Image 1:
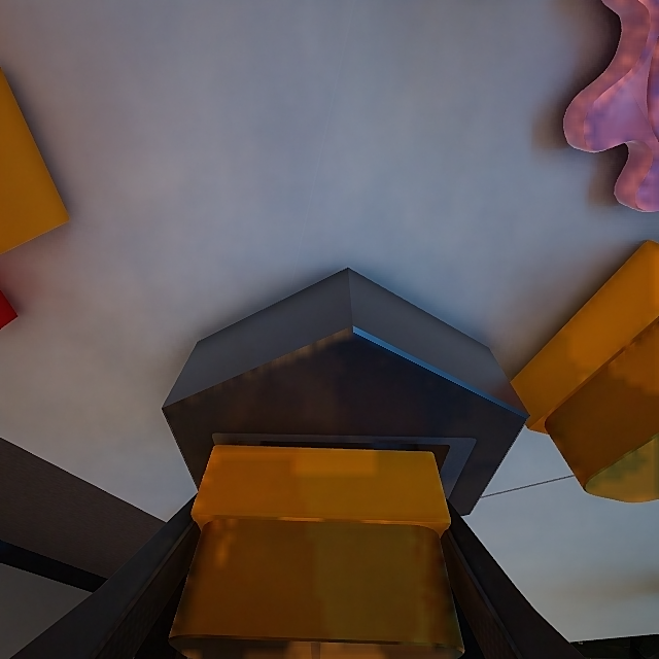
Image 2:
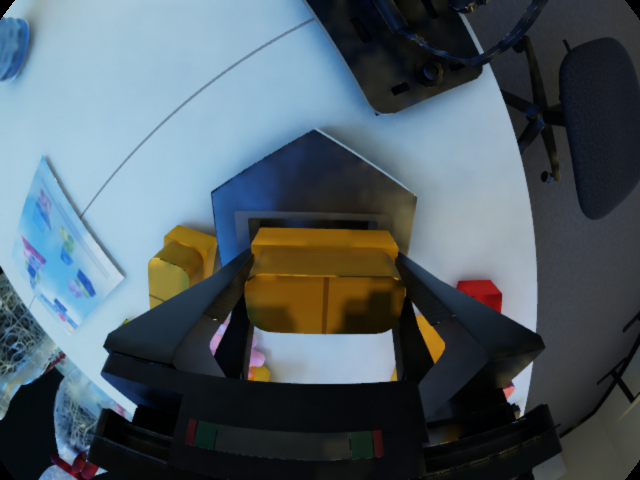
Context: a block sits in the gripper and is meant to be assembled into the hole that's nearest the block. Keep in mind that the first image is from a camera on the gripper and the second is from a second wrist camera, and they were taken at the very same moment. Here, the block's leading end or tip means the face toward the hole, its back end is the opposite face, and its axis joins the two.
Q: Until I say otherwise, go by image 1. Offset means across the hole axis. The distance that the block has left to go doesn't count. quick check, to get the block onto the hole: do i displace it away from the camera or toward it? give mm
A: away from the camera, 3.1 mm
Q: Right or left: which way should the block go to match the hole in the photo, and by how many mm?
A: Right, 5.9 mm
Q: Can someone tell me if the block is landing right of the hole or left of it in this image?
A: It's landing left of it.
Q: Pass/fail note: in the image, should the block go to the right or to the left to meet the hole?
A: To the right
